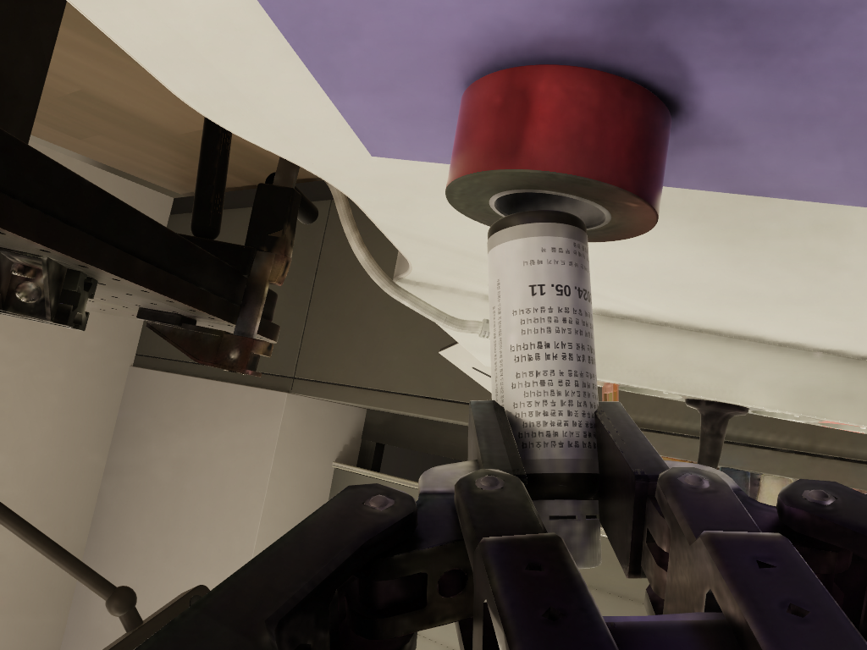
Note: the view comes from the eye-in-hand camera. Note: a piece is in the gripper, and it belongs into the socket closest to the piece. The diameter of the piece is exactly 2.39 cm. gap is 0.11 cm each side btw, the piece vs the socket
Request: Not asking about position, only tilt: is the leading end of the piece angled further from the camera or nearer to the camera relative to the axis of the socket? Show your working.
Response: If it were straight, the piece would be seen about 74° from end-on
It's seen about 69° from end-on
Its back end leans 74 - 69 = 5° nearer to the camera, so its leading end points further from the camera
So: further
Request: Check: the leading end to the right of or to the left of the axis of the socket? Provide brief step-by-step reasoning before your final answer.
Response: Leading end at [536, 226], socket at [549, 211]
Gap along the axis ≈ 4.8 mm
Pushed straight in, it lands at [539, 207]
Its miss has a component of 10.3 px to the left
Scale that way ≈ 4.14 px/mm
Offset = 10.3 / 4.14 = 2.5 mm
So: left
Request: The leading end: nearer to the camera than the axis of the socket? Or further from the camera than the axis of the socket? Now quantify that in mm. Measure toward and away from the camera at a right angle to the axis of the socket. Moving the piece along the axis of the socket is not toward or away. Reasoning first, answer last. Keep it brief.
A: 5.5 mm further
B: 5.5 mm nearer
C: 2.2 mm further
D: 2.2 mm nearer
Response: Leading end at [536, 226], socket at [549, 211]
Gap along the axis ≈ 4.8 mm
Pushed straight in, it lands at [539, 207]
Its miss has a component of 2.8 px nearer to the camera
Scale that way ≈ 1.27 px/mm
Offset = 2.8 / 1.27 = 2.2 mm
So: D
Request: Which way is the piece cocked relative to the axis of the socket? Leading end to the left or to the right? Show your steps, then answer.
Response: Leading end at [536, 226]
50 mm back along its center line: [546, 434]
If it were straight, that would be at [501, 432]
The difference has a component of 43.6 px to the right
At about 4.42 px/mm, that's 43.6 / 4.42 = 9.9 mm
Its back end leans asin(9.9 / 50) = 11° that way, so its leading end points to the left
So: left
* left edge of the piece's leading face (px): [487, 228]
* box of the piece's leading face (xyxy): [487, 207, 585, 243]
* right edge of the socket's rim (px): [604, 219]
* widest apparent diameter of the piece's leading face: 98 px
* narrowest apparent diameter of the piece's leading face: 36 px
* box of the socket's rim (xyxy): [494, 192, 604, 229]
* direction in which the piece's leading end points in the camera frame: [-0.01, -0.97, 0.24]
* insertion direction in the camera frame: [0.18, -0.98, 0.13]
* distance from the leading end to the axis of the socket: 3.3 mm
